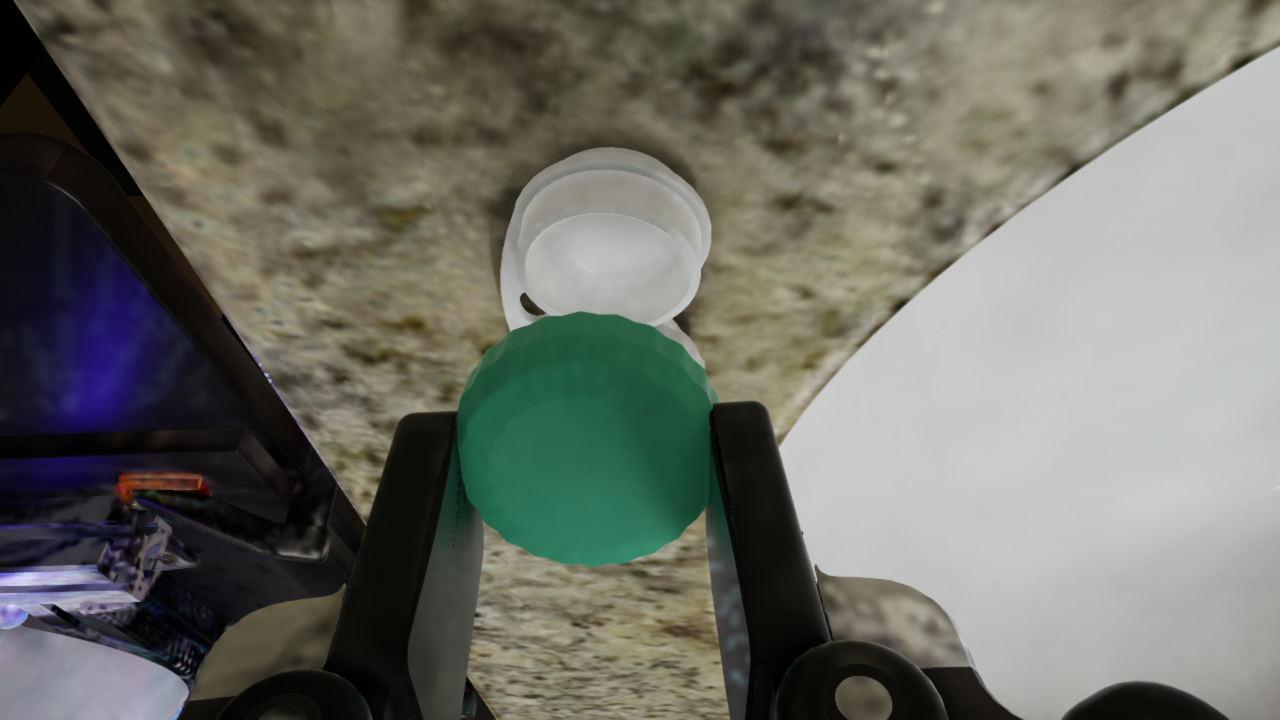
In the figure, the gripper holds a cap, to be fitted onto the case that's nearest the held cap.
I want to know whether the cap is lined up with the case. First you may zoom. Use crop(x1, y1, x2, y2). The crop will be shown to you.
crop(310, 50, 830, 570)
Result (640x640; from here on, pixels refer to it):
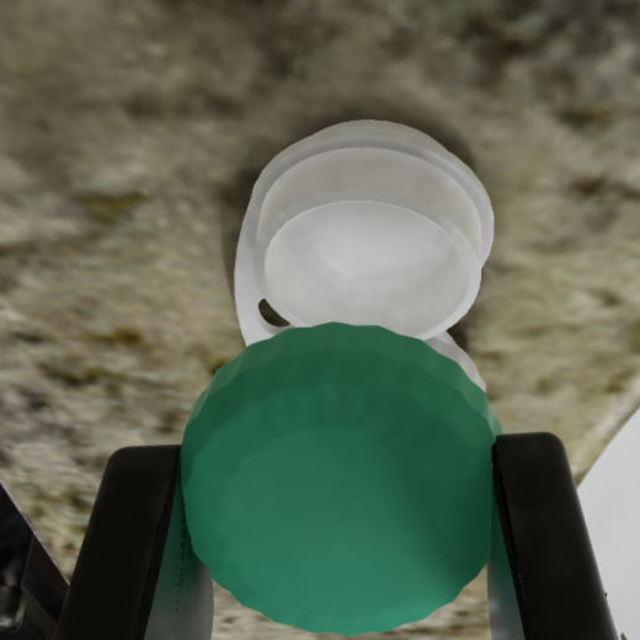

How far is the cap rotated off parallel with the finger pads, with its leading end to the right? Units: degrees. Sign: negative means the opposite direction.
3

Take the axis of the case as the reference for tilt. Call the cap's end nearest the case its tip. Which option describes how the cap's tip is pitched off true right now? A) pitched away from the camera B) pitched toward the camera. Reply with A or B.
A

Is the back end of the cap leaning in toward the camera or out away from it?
toward

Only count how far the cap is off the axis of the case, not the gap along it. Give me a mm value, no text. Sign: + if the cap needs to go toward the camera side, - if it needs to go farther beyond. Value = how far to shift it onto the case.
-4.1

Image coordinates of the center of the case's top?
x=366, y=276

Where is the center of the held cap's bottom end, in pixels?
x=346, y=463

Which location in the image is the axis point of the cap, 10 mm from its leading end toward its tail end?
x=338, y=525

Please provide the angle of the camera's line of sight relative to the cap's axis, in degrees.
35°

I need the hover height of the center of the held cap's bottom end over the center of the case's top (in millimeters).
29.1 mm

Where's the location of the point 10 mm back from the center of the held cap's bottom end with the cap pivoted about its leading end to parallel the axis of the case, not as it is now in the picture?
x=337, y=553

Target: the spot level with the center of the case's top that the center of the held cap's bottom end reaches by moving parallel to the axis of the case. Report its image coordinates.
x=367, y=252

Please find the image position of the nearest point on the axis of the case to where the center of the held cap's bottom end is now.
x=345, y=485

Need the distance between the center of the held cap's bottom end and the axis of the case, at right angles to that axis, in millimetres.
4.1 mm
